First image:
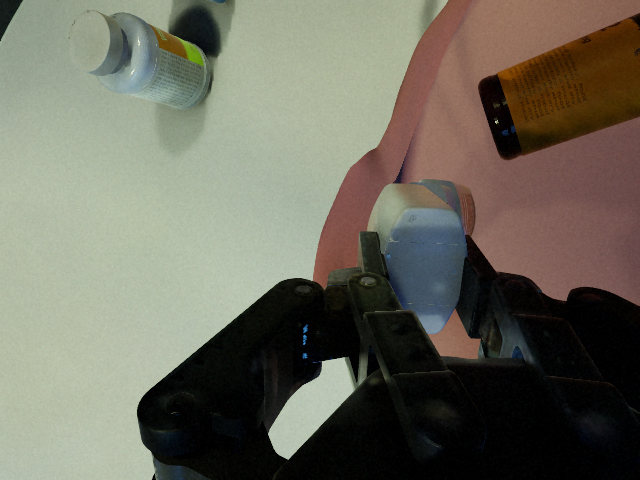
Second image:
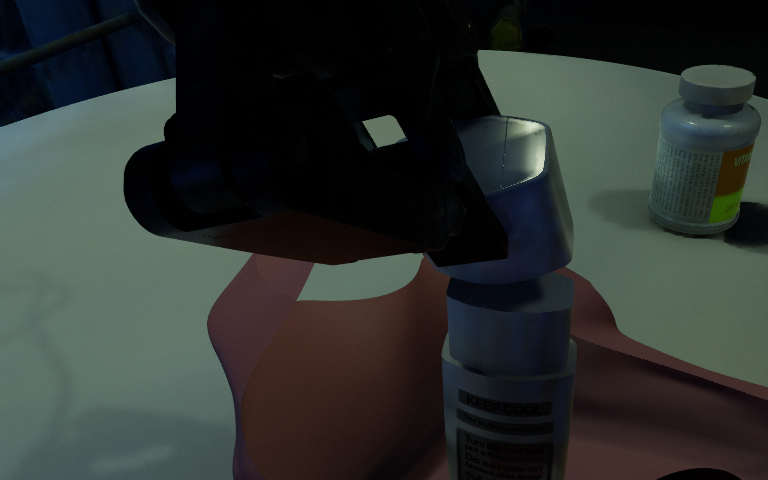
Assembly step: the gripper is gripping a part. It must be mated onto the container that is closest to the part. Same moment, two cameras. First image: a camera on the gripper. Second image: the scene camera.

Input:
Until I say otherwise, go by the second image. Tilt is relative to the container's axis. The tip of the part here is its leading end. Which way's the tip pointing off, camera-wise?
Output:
Away from the camera.
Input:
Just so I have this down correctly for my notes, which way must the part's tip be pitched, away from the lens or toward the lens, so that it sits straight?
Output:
Toward
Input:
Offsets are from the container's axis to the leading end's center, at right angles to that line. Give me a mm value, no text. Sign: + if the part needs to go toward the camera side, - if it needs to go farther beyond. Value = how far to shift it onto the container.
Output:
5
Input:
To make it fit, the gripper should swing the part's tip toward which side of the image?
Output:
Left
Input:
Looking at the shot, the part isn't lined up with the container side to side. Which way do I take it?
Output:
Right
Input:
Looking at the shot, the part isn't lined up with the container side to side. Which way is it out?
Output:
Left
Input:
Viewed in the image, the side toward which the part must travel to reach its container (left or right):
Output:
Right
